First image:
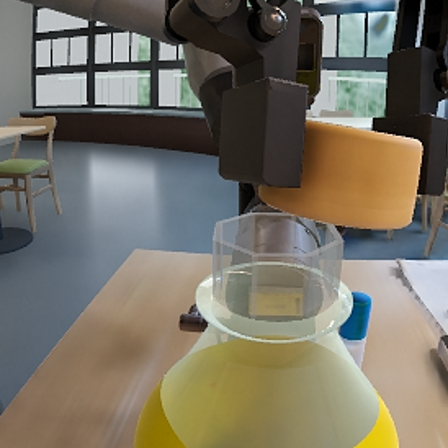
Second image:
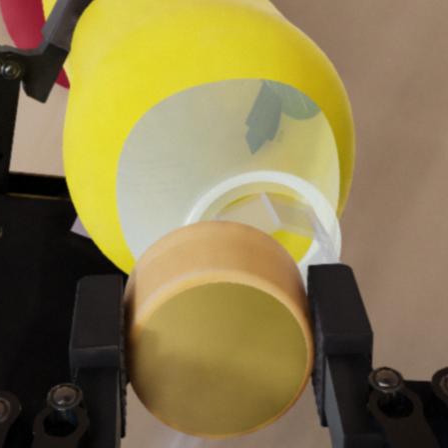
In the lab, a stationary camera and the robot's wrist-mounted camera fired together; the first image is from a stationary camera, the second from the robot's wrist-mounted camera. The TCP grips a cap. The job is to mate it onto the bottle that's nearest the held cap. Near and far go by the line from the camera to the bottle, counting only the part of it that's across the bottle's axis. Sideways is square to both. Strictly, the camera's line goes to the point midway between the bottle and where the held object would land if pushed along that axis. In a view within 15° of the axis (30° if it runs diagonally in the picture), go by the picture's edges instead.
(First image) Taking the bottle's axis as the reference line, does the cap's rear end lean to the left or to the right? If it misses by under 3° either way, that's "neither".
Right

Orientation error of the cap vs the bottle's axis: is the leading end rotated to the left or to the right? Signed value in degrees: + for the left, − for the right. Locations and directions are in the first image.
6.2

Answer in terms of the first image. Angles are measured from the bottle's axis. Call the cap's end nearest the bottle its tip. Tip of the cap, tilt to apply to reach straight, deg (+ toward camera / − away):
-5.1°

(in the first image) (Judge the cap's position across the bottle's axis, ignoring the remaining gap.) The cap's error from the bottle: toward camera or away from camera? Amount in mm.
Away from camera, 5.7 mm.
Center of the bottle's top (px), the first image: [276, 231]
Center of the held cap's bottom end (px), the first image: [334, 207]
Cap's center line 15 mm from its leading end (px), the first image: [347, 134]
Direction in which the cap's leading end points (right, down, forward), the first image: [-0.15, 0.98, 0.15]
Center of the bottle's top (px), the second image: [278, 288]
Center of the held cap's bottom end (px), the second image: [214, 301]
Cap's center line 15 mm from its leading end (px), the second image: [220, 355]
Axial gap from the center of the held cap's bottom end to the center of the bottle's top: 3.8 mm
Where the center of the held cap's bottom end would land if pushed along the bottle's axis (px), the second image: [210, 290]
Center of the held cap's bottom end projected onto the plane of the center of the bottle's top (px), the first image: [333, 225]

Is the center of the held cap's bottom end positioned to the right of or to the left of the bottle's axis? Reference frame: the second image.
Left
